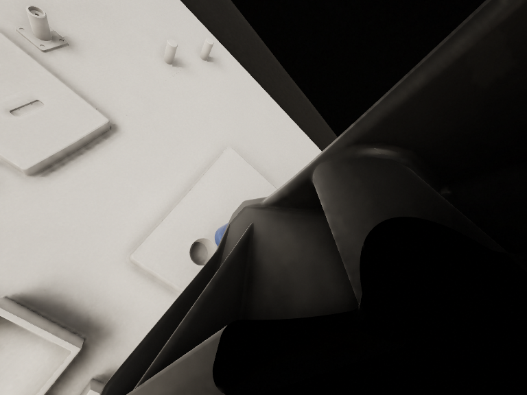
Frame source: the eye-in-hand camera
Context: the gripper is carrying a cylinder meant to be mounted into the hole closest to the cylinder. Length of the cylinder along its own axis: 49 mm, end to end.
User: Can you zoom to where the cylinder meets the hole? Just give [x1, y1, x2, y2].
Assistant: [160, 190, 260, 290]
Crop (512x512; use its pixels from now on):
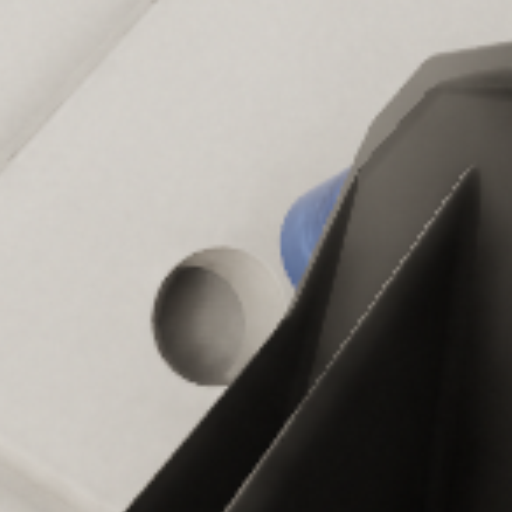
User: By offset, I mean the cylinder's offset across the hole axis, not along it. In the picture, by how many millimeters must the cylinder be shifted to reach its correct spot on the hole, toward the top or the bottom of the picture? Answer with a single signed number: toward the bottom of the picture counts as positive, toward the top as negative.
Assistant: +2.3 mm
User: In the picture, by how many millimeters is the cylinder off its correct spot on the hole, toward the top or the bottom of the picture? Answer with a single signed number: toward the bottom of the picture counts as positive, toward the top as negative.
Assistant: -2.3 mm
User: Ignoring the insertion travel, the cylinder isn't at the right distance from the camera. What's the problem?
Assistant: It's too far from the camera.
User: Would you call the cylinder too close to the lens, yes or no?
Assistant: No
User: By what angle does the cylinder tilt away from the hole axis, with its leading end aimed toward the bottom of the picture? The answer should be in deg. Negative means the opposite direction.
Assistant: 0.9
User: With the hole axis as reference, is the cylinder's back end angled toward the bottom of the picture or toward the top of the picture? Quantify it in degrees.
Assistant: Up, 0.9°
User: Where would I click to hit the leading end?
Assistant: [338, 249]
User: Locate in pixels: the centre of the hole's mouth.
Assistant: [221, 315]
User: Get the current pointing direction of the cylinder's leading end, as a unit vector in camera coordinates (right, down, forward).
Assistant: [-0.54, 0.33, 0.77]
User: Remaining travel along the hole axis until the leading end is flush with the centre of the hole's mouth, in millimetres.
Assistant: 13.6 mm
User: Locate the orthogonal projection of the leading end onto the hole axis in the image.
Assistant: [260, 300]
